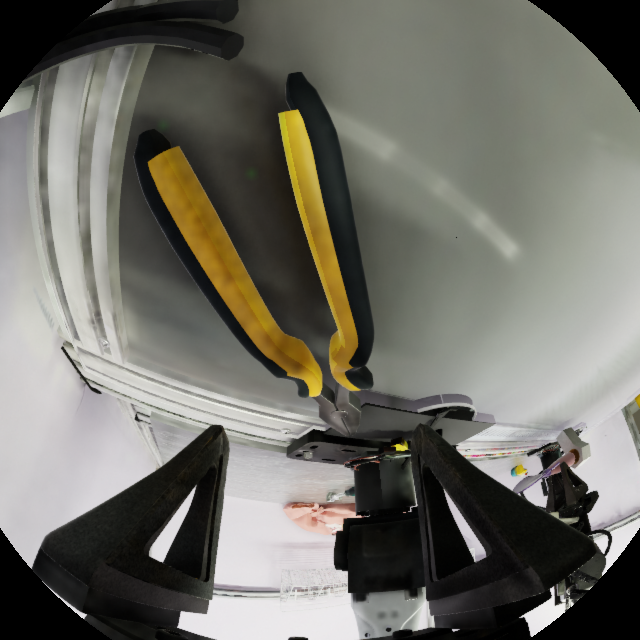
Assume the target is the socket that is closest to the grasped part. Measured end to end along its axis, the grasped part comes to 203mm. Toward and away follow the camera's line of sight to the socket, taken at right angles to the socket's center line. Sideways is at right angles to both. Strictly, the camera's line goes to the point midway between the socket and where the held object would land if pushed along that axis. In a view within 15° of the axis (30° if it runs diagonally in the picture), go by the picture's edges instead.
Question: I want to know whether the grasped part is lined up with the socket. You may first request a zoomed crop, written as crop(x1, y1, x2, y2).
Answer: crop(500, 400, 600, 500)
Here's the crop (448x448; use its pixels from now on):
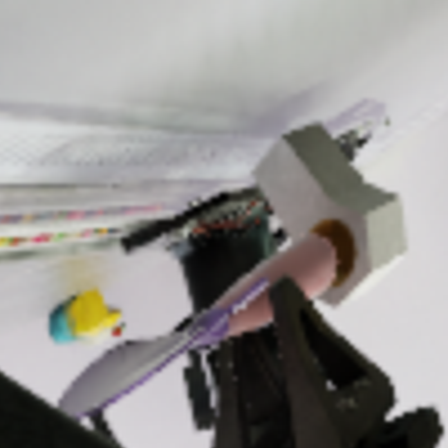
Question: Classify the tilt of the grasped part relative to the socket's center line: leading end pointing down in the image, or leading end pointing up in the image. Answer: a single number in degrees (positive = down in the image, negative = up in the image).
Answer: -6
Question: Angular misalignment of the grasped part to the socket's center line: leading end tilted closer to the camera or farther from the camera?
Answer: farther
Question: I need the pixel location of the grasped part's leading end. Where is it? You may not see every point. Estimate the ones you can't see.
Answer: (312, 262)
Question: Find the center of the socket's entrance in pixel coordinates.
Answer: (330, 253)
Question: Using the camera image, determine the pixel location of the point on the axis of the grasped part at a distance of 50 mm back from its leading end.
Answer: (270, 295)
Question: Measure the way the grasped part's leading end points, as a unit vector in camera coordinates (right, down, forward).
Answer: [0.96, 0.08, 0.25]
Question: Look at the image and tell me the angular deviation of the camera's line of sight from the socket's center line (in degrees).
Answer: 34°
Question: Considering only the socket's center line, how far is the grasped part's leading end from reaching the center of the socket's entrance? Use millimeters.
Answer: Hard to tell from this far: roughly 0 to 55 mm. A closer look would settle it.
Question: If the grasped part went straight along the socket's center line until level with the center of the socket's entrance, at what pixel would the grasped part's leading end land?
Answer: (329, 253)
